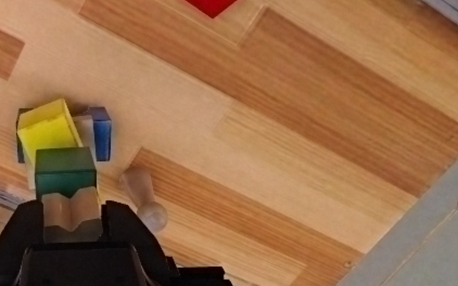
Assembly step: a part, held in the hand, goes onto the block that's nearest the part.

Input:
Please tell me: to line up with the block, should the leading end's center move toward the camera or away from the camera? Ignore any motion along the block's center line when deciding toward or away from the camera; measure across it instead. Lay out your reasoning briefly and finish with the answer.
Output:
Leading end at (73, 212), block at (66, 198)
Gap along the axis ≈ 8.1 mm
Pushed straight on, it lands at (71, 203)
Its miss has a component of 5.5 px away from the camera
Scale that way ≈ 1.79 px/mm
Offset = 5.5 / 1.79 = 3.1 mm
Final answer: toward

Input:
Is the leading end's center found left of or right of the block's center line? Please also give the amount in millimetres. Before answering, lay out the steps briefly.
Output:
Leading end at (73, 212), block at (66, 198)
Gap along the axis ≈ 8.1 mm
Pushed straight on, it lands at (71, 203)
Its miss has a component of 4.6 px right
Scale that way ≈ 2.07 px/mm
Offset = 4.6 / 2.07 = 2.2 mm
Final answer: right, 2.2 mm

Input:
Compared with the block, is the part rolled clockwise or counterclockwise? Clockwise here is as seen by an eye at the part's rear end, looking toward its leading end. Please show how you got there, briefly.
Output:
Across its leading end, its midline runs from (47, 217) to (99, 208)
Matched to the block, that would run from (46, 213) to (99, 211)
So it's rolled about 8° counterclockwise
Final answer: counterclockwise

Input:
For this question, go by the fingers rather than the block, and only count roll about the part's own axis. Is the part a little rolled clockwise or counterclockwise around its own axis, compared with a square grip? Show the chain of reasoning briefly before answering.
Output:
Across its leading end, its midline runs from (47, 217) to (99, 208)
Square in the fingers, that would run from (46, 213) to (99, 212)
So it's rolled about 9° counterclockwise
Final answer: counterclockwise

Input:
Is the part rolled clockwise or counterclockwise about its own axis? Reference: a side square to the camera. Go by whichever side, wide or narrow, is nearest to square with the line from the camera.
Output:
counterclockwise
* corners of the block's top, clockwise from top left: (33, 173), (97, 170), (97, 222), (37, 225)
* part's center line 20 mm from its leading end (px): (74, 239)
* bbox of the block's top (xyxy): [33, 170, 97, 225]
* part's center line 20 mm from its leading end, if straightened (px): (76, 239)
